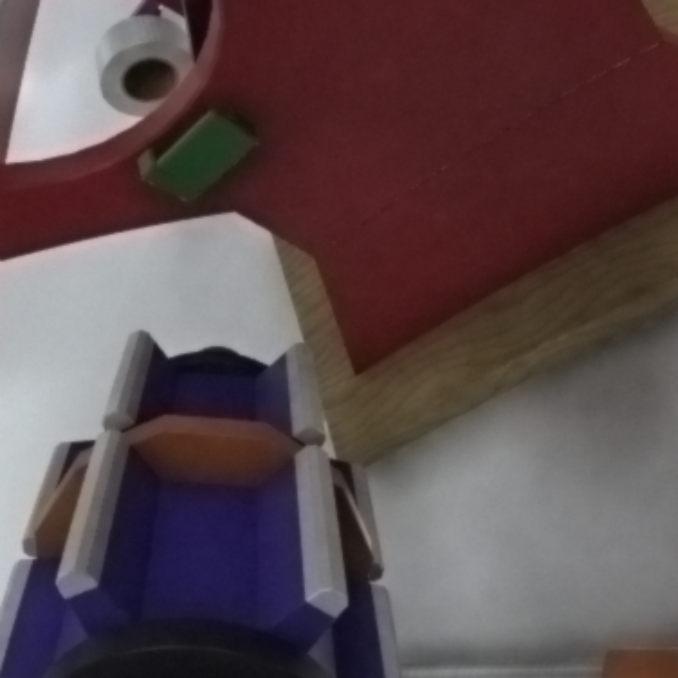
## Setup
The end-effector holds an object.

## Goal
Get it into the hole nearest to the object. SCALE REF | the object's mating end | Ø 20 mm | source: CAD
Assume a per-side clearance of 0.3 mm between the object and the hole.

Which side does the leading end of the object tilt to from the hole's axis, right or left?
right
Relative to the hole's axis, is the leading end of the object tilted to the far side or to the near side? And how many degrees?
far side, 29 degrees
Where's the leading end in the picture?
(217, 373)
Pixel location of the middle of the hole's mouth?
(149, 80)
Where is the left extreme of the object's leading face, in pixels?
(185, 378)
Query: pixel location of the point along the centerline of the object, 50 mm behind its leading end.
(209, 467)
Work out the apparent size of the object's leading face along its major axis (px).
66 px
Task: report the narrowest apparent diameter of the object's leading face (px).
57 px
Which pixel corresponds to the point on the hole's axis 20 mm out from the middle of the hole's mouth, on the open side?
(155, 105)
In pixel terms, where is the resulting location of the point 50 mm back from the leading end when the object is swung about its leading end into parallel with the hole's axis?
(250, 529)
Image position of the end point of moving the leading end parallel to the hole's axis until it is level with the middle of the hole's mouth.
(148, 79)
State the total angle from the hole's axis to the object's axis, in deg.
29 degrees
